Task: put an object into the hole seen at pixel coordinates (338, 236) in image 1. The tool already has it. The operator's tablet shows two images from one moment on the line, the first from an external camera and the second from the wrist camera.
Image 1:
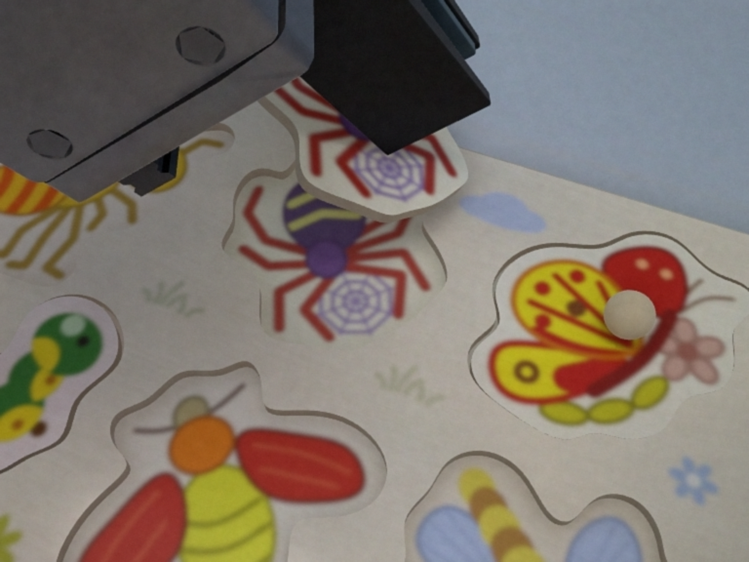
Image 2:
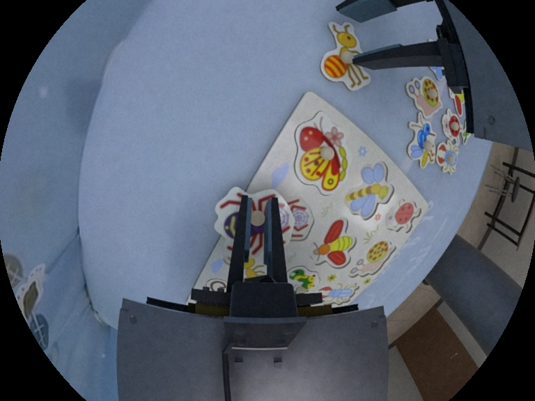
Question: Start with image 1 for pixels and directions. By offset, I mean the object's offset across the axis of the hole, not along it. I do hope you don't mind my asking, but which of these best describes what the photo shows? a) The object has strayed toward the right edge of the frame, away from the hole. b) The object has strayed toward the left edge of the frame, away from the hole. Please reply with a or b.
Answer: a
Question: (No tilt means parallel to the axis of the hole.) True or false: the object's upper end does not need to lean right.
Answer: true
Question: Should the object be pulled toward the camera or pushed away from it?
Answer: pulled
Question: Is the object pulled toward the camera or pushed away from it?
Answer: pushed
